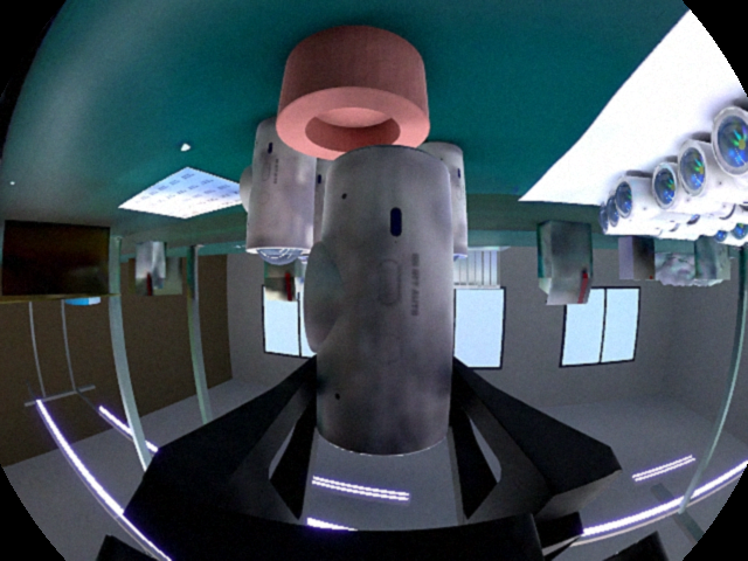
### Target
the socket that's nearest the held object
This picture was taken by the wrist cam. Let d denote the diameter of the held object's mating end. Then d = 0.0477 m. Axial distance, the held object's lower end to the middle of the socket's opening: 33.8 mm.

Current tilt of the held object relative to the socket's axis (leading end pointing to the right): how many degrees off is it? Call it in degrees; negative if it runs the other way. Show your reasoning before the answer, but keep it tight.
Leading end at (388, 175)
50 mm back along its center line: (385, 304)
If it were straight, that would be at (388, 304)
The difference has a component of 3.5 px to the left
At about 2.73 px/mm, that's 3.5 / 2.73 = 1.3 mm
Its tail end leans asin(1.3 / 50) = 1° that way, so its leading end points to the right
So: +1
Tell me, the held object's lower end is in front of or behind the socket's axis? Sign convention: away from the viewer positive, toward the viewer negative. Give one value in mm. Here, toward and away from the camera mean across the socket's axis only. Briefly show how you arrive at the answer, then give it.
Leading end at (388, 175), socket at (352, 133)
Gap along the axis ≈ 33.8 mm
Pushed straight in, it lands at (387, 105)
Its miss has a component of 27.9 px toward the viewer
Scale that way ≈ 1.06 px/mm
Offset = 27.9 / 1.06 = 26.3 mm
So: -26.3
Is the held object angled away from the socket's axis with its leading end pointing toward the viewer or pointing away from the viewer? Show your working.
If it were straight, the held object would be seen about 69° from end-on
It's seen about 63° from end-on
Its tail end leans 69 - 63 = 6° toward the viewer, so its leading end points away from the viewer
So: Away
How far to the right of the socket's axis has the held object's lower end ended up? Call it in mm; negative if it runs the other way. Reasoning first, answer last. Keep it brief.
Leading end at (388, 175), socket at (352, 133)
Gap along the axis ≈ 33.8 mm
Pushed straight in, it lands at (387, 105)
Its miss has a component of 33.9 px to the right
Scale that way ≈ 2.14 px/mm
Offset = 33.9 / 2.14 = 15.8 mm
So: +15.8
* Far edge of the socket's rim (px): (354, 152)
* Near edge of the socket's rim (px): (350, 107)
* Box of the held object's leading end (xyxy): [327, 142, 449, 198]
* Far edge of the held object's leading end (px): (384, 198)
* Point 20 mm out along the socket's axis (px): (351, 167)
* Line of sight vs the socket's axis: 61°
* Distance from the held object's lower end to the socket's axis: 30.8 mm
